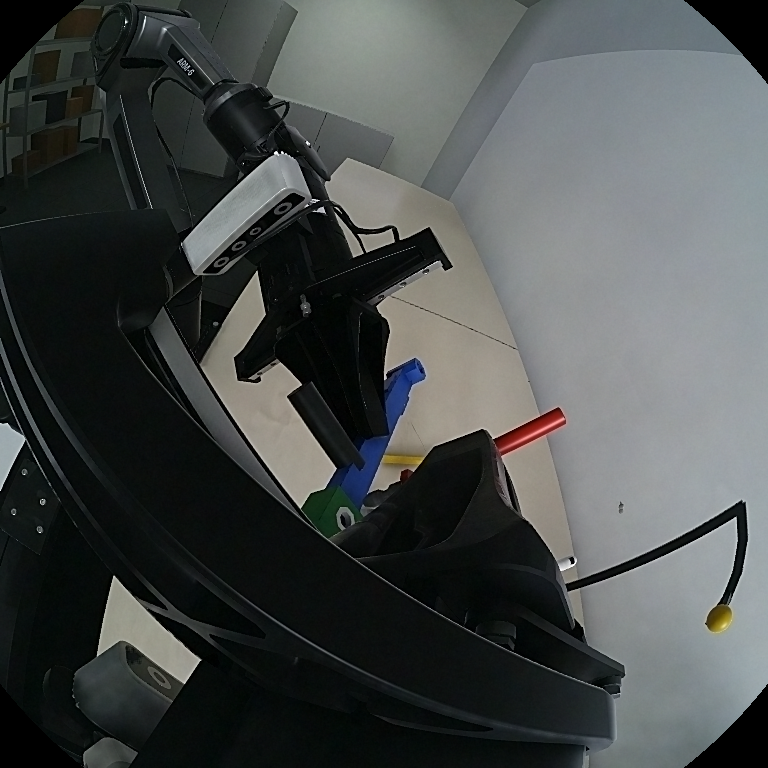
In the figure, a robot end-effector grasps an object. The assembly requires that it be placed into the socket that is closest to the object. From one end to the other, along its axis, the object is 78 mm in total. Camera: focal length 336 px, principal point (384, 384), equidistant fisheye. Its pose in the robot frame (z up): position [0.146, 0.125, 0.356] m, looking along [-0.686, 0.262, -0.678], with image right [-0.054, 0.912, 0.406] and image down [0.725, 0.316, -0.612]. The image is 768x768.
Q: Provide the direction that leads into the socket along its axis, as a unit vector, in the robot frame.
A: [0.04, -0.52, -0.85]

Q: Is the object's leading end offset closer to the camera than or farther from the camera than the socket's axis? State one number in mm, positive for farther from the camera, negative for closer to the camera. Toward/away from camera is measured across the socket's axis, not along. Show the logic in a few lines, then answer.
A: Leading end at (364, 503), socket at (345, 520)
Gap along the axis ≈ 12.2 mm
Pushed straight in, it lands at (339, 508)
Its miss has a component of 3.1 px closer to the camera
Scale that way ≈ 1.55 px/mm
Offset = 3.1 / 1.55 = 2.0 mm
So: -2.0

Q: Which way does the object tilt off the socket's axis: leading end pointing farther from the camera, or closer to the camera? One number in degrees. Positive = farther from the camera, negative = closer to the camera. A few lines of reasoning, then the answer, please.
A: If it were straight, the object would be seen about 55° from end-on
It's seen about 63° from end-on
Its tail end leans 63 - 55 = 8° farther from the camera, so its leading end points closer to the camera
So: -8

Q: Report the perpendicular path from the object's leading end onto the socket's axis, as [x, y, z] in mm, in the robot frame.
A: [3.4, 3.6, -2.1]

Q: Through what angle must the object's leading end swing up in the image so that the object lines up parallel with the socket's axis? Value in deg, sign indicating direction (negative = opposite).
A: +5

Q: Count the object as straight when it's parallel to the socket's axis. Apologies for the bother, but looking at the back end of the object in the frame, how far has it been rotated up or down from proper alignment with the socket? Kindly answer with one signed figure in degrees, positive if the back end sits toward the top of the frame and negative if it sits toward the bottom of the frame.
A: +5°
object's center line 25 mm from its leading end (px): (423, 479)
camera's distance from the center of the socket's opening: 13.8 cm
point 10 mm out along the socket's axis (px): (365, 515)
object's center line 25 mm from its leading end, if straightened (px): (422, 487)
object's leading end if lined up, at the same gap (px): (370, 514)
